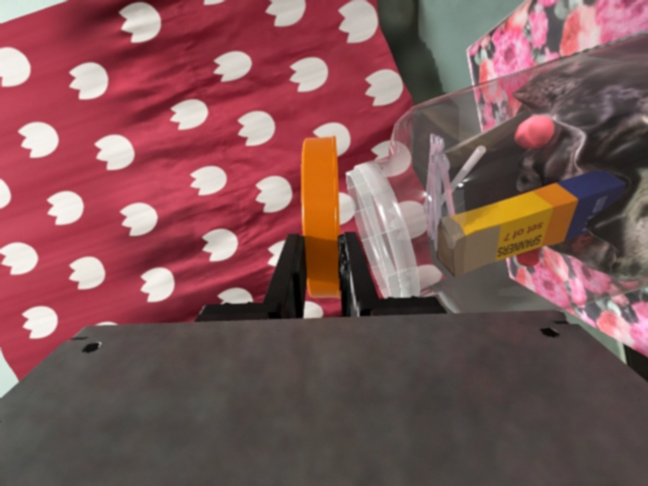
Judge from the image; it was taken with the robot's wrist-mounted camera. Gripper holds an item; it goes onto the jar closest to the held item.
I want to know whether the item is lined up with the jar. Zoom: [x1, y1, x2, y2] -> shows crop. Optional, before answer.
[130, 30, 480, 380]
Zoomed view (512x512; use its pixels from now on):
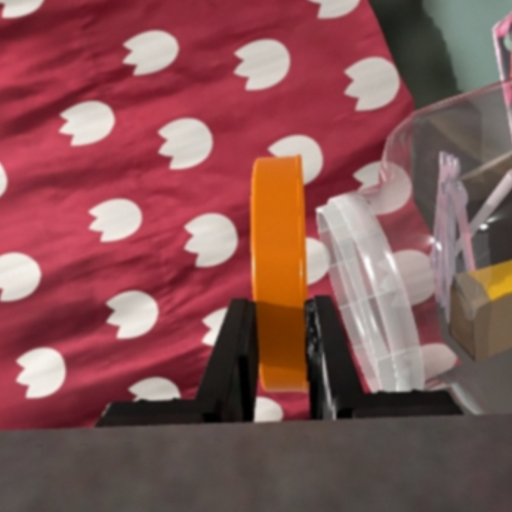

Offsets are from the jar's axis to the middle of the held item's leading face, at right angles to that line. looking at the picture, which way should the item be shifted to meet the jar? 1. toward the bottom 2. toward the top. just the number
1

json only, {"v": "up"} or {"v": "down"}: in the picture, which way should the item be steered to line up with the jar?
{"v": "down"}

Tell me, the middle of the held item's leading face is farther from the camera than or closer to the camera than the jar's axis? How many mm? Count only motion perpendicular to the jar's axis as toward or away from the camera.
Can't tell exactly from this view: somewhere between 30 mm closer and 0 mm. A closer look or another angle would help.

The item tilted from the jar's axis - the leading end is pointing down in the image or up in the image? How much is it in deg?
16° down

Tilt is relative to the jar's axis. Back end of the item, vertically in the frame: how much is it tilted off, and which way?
16°, up

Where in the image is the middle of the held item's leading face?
[303, 275]

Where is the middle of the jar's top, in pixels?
[347, 305]

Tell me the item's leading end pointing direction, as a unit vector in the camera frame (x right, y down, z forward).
[1.00, -0.03, -0.02]

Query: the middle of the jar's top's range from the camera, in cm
25.4 cm

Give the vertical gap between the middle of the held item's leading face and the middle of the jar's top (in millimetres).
17

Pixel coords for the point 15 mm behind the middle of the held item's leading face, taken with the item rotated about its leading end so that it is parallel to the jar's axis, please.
[275, 284]

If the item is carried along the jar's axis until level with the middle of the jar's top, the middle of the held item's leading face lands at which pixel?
[336, 265]
